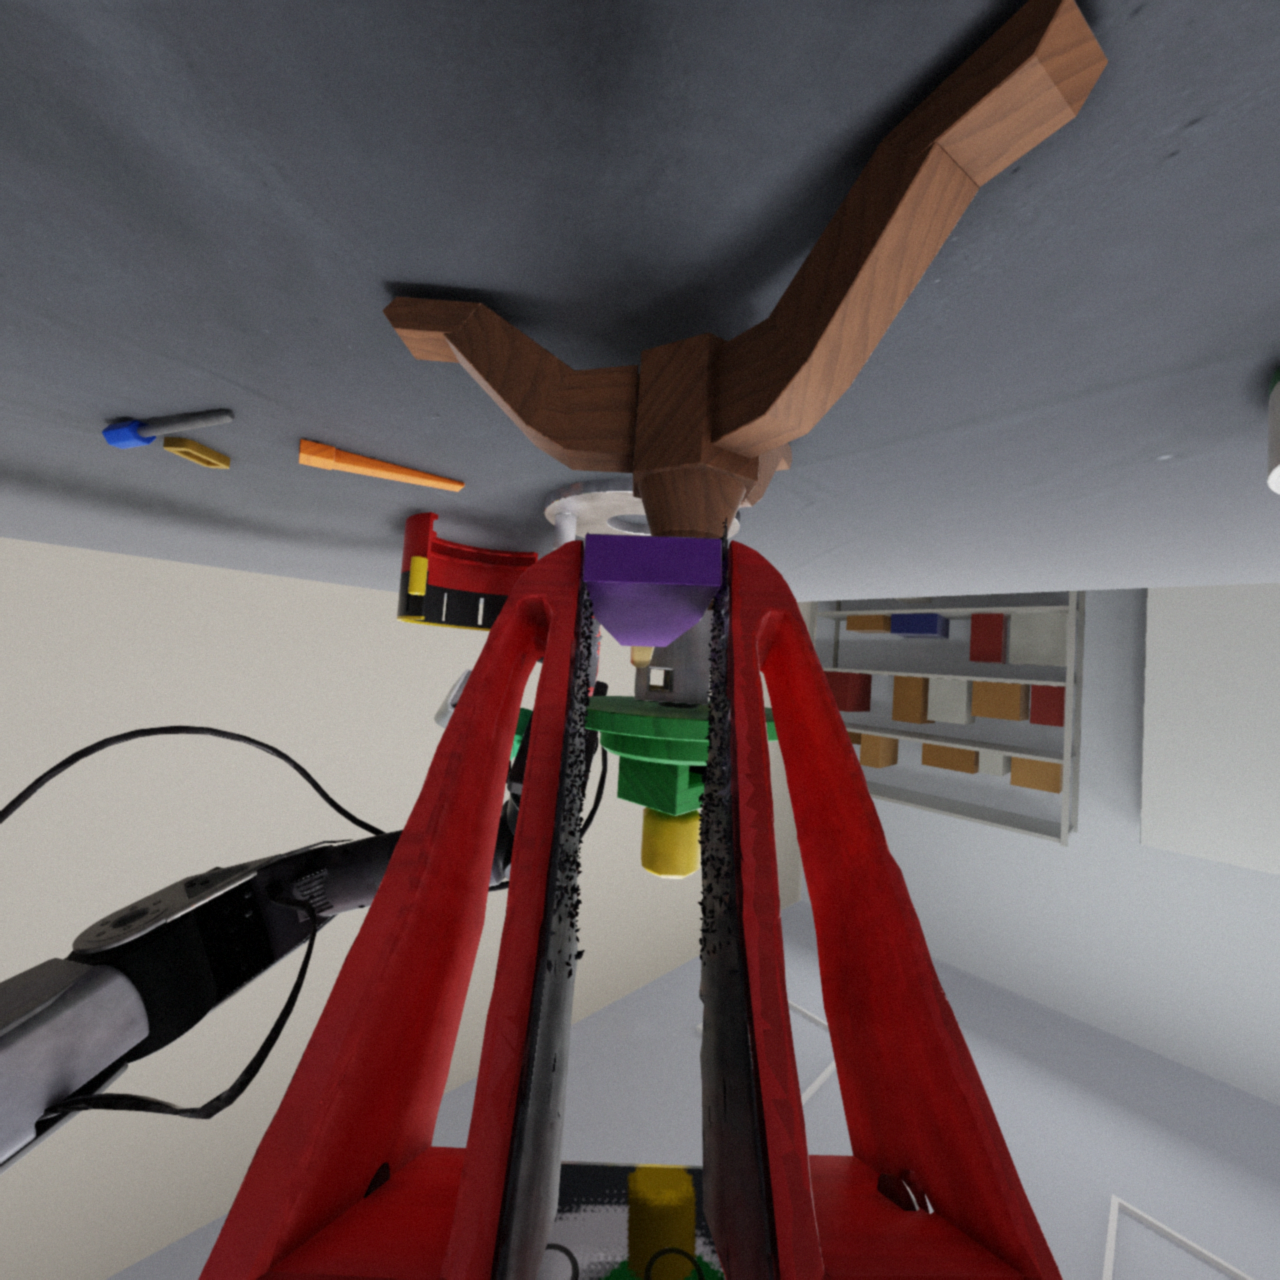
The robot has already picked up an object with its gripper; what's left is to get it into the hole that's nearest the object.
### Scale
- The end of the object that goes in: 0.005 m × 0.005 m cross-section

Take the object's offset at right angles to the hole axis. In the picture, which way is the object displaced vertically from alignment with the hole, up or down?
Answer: Up
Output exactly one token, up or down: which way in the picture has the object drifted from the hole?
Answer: up
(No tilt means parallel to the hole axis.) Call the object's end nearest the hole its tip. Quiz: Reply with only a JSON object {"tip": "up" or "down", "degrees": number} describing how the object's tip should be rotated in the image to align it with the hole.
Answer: {"tip": "up", "degrees": 8.6}
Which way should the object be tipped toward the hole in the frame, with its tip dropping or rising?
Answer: rising
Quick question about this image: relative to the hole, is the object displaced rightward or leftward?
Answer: It's displaced leftward.
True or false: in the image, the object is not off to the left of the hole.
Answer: False
